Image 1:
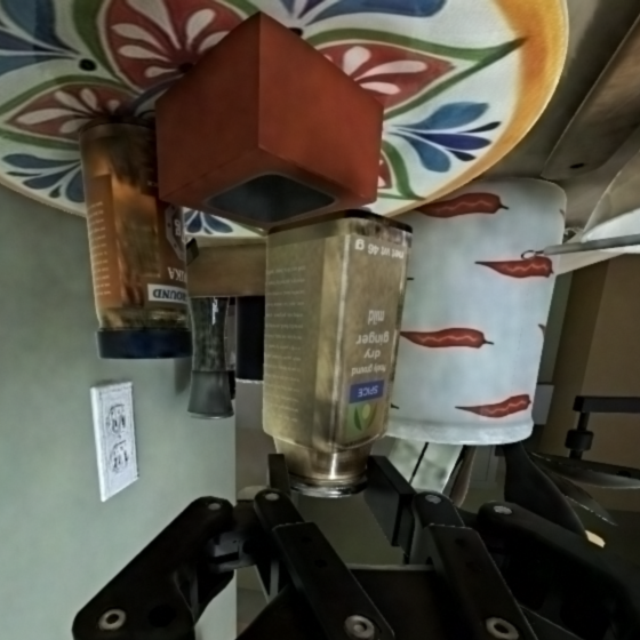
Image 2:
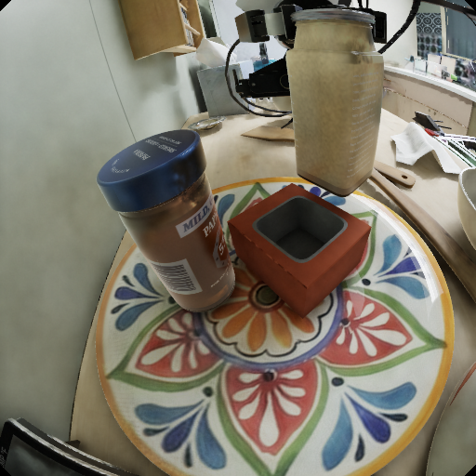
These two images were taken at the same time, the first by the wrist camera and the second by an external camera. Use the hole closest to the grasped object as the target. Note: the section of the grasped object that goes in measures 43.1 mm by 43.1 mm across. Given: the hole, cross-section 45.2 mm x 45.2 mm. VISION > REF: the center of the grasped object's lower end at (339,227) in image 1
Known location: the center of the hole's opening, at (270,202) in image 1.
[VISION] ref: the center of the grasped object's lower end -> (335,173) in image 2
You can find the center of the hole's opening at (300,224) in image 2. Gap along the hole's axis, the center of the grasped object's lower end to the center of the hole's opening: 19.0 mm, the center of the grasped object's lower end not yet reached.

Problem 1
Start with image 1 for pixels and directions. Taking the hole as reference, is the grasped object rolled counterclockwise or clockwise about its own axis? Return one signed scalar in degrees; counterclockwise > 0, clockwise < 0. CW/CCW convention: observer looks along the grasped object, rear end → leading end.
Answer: +1

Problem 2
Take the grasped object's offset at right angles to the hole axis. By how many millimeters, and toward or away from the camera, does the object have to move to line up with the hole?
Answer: 28.6 mm away from the camera.

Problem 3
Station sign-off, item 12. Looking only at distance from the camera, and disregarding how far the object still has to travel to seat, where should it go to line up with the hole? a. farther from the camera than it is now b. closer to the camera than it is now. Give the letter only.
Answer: a

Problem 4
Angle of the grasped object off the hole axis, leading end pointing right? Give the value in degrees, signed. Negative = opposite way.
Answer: +1

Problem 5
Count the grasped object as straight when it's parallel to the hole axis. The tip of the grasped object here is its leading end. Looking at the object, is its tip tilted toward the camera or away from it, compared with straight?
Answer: toward
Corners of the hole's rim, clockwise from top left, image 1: (200,203), (271,170), (341,201), (269,224)
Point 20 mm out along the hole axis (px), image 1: (269,250)
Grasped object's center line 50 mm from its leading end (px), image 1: (328,359)
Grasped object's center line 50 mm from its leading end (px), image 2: (337,104)
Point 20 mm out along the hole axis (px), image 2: (300,199)
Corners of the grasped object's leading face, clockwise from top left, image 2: (292,174), (327,152), (374,173), (344,201)
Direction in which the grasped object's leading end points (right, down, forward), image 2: [0.20, 0.64, 0.74]
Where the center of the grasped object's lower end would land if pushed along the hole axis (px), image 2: (333,195)
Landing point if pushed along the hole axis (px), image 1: (342,170)
